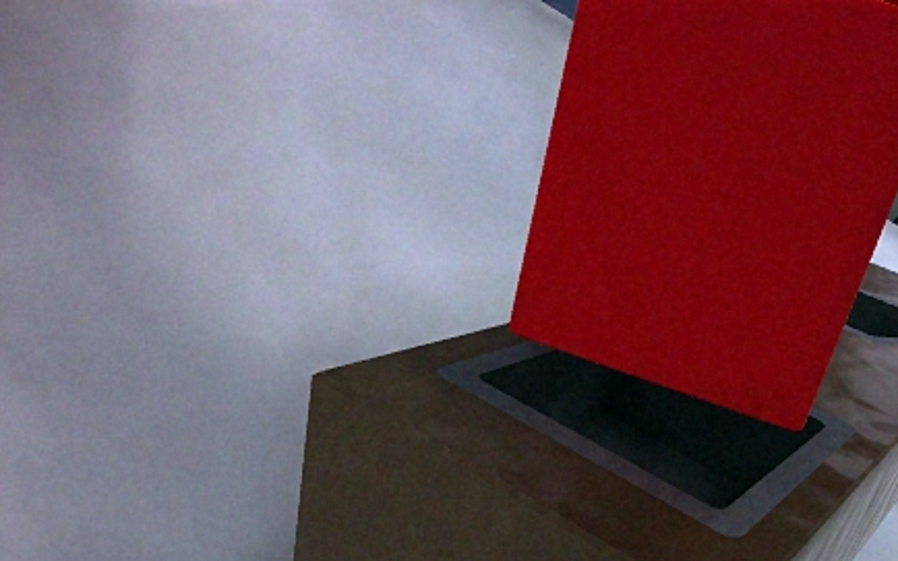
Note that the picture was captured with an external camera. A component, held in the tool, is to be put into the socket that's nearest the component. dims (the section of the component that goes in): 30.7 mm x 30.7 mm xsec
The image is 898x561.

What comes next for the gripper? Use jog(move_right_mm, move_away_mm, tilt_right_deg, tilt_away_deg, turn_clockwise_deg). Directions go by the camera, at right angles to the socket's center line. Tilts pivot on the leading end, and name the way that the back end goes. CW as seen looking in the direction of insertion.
jog(0.6, -0.2, 0, 0, 19)

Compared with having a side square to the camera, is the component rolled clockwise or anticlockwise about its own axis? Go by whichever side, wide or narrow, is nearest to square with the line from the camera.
Clockwise

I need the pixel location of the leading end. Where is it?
[679, 336]

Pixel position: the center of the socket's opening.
[664, 402]

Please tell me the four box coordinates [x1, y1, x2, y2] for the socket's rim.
[473, 327, 828, 512]

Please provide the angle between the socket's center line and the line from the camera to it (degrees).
66

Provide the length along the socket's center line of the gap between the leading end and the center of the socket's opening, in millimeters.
8.2

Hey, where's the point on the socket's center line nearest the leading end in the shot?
[683, 338]

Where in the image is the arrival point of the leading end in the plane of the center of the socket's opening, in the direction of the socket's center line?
[659, 400]
